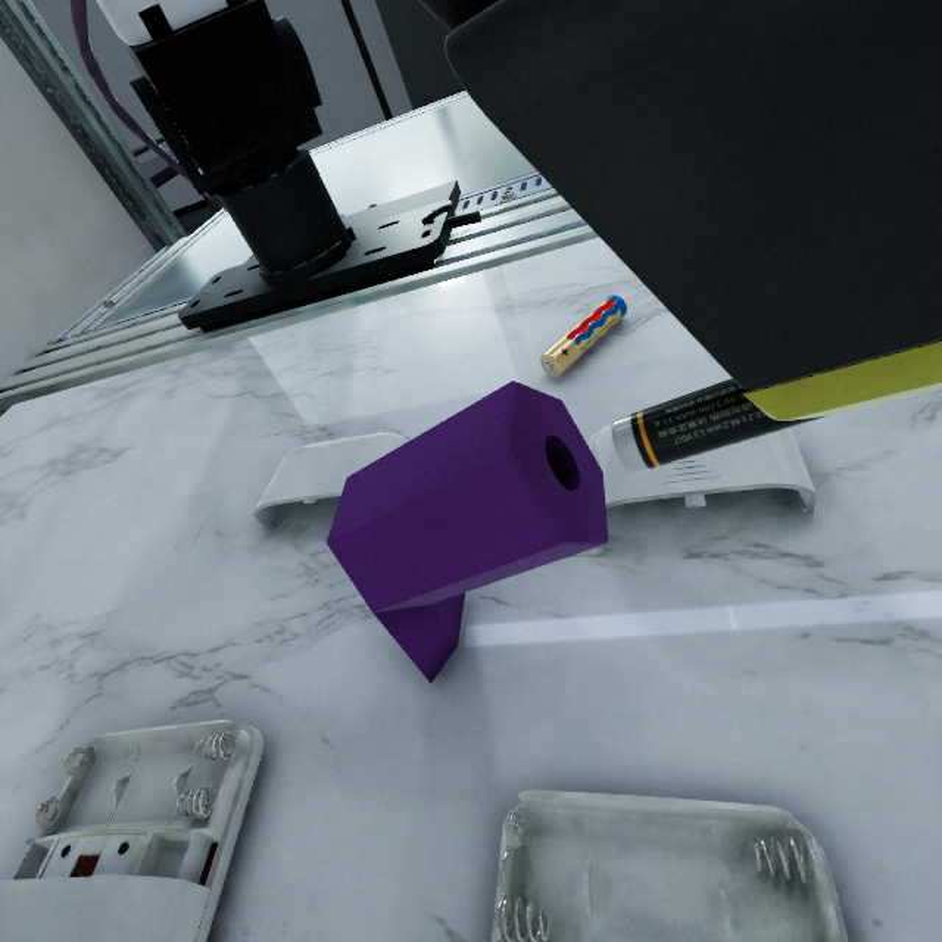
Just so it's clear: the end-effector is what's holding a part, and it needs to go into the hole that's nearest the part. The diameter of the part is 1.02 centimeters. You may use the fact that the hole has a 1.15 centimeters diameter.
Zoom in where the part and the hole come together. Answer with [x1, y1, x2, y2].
[500, 270, 820, 590]
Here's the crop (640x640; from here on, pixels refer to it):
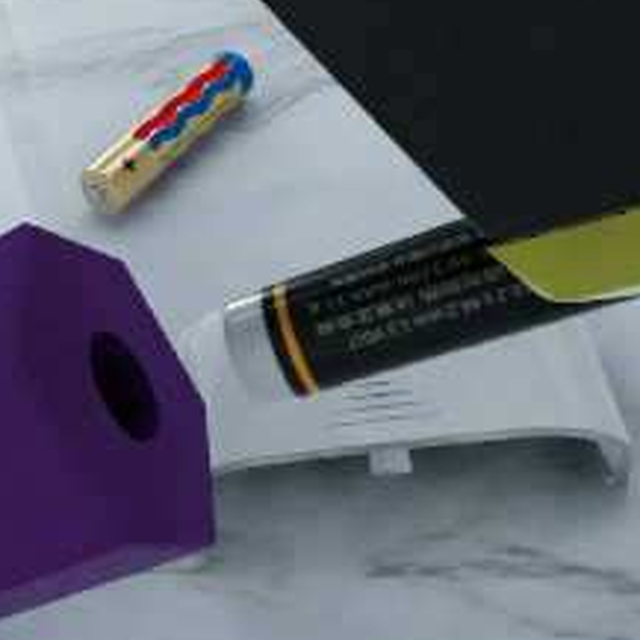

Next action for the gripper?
Swing the part's back end 6° toward the top of the picture and 5° to the near side, pivoting on its leading end. Move the part 1.8 mm toward the top of the picture and 0.5 mm to the near side. Then slide it straight in.
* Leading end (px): (239,357)
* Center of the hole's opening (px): (125,386)
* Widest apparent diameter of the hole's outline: 123 px
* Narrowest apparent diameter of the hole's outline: 50 px
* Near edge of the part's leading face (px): (227,363)
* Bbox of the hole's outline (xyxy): [89, 330, 159, 443]
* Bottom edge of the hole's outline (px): (151,442)
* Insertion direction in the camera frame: [-0.75, 0.38, 0.54]
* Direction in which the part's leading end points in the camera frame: [-0.83, 0.29, 0.47]
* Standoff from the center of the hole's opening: 10.8 mm
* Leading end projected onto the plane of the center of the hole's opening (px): (135,403)
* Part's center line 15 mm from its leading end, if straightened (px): (406,283)
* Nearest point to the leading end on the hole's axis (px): (229,339)
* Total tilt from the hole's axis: 8°
